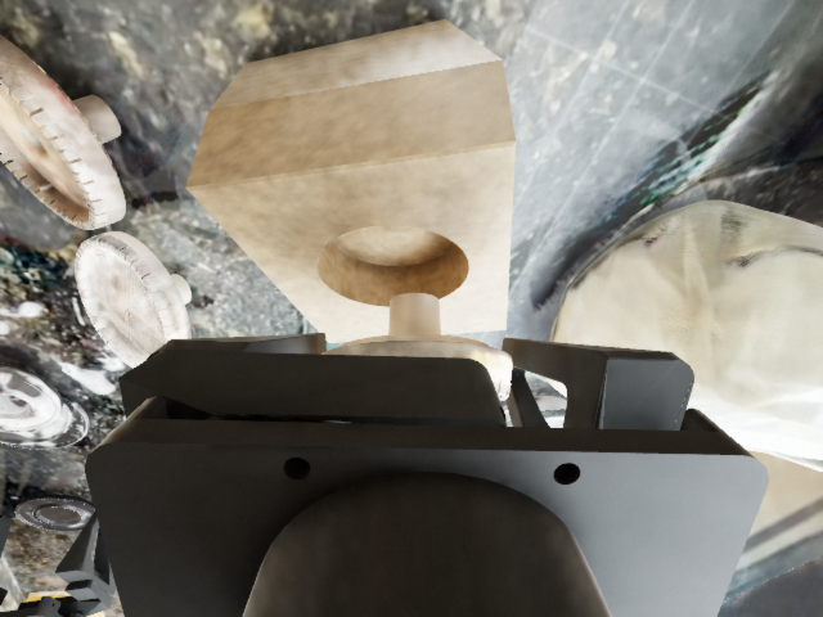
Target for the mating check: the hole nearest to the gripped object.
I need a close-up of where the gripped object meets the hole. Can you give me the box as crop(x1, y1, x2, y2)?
crop(250, 160, 630, 540)
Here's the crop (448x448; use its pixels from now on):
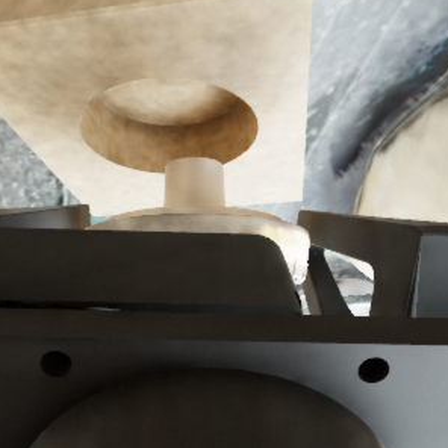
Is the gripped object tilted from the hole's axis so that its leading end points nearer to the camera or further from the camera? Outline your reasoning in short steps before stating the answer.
If it were straight, the gripped object would be seen about 62° from end-on
It's seen about 71° from end-on
Its tail end leans 71 - 62 = 9° further from the camera, so its leading end points nearer to the camera
So: Nearer
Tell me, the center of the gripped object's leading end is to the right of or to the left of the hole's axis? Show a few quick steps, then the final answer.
Leading end at (194, 166), hole at (169, 133)
Gap along the axis ≈ 13.4 mm
Pushed straight in, it lands at (194, 131)
Its miss has a component of 24.9 px to the right
Scale that way ≈ 2.93 px/mm
Offset = 24.9 / 2.93 = 8.5 mm
So: Right
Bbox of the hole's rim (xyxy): [78, 77, 258, 173]
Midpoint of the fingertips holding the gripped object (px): (193, 225)
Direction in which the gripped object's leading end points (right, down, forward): [0.00, -0.95, 0.31]
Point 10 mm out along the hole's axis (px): (168, 158)
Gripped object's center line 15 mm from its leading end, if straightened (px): (194, 208)
